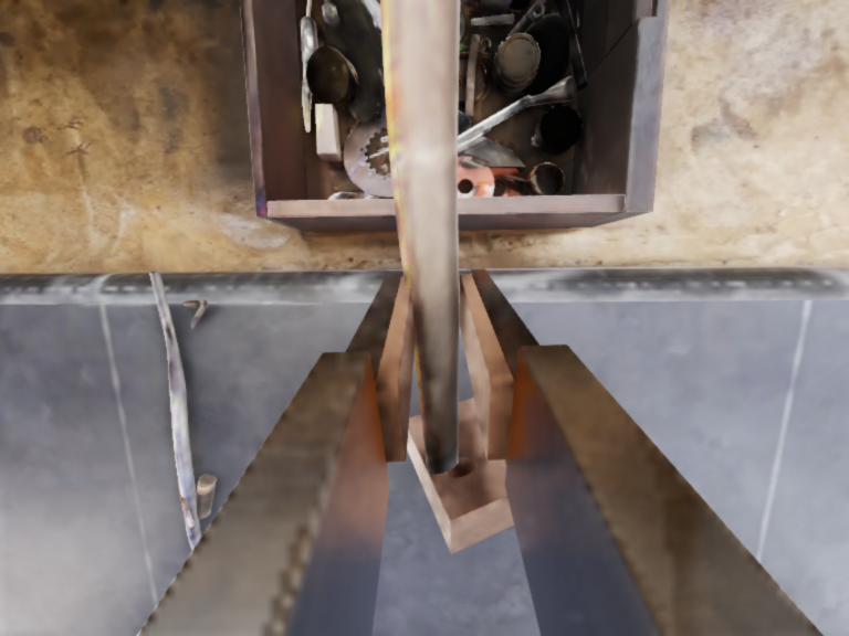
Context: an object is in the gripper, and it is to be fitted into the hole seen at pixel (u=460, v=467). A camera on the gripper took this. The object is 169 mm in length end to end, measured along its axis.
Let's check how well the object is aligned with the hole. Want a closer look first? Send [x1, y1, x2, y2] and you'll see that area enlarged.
[250, 320, 550, 620]
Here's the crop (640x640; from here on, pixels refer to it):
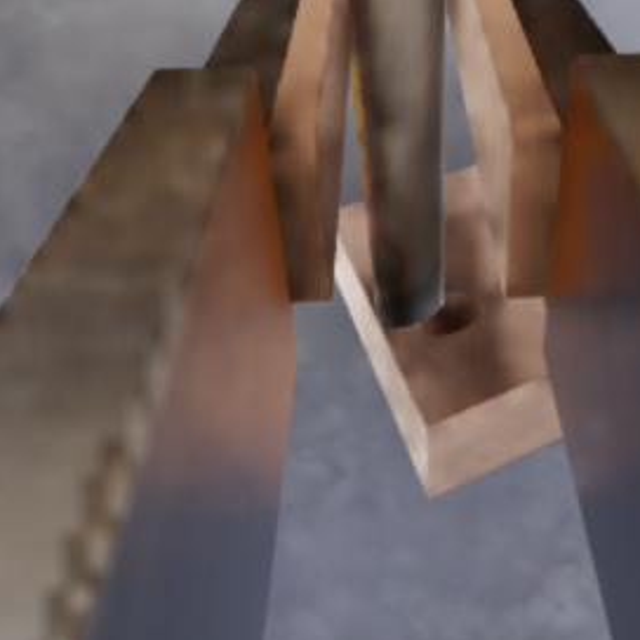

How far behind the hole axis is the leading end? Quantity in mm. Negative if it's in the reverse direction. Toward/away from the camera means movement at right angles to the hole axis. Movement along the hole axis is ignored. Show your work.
Leading end at [410, 315], hole at [448, 313]
Gap along the axis ≈ 18.8 mm
Pushed straight in, it lands at [413, 393]
Its miss has a component of 81.2 px toward the viewer
Scale that way ≈ 5.16 px/mm
Offset = 81.2 / 5.16 = 15.7 mm
So: -15.7

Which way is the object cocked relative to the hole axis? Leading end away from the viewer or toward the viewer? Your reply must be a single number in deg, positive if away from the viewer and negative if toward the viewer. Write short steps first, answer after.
If it were straight, the object would be seen about 39° from end-on
It's seen about 42° from end-on
Its tail end leans 42 - 39 = 3° away from the viewer, so its leading end points toward the viewer
So: -3

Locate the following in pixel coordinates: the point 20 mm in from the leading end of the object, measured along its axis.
[406, 213]

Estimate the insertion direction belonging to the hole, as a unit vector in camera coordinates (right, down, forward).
[0.05, 0.90, 0.43]

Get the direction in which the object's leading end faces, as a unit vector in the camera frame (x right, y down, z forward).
[0.05, 0.92, 0.39]

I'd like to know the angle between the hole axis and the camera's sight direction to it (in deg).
39

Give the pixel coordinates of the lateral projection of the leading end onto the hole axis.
[448, 238]
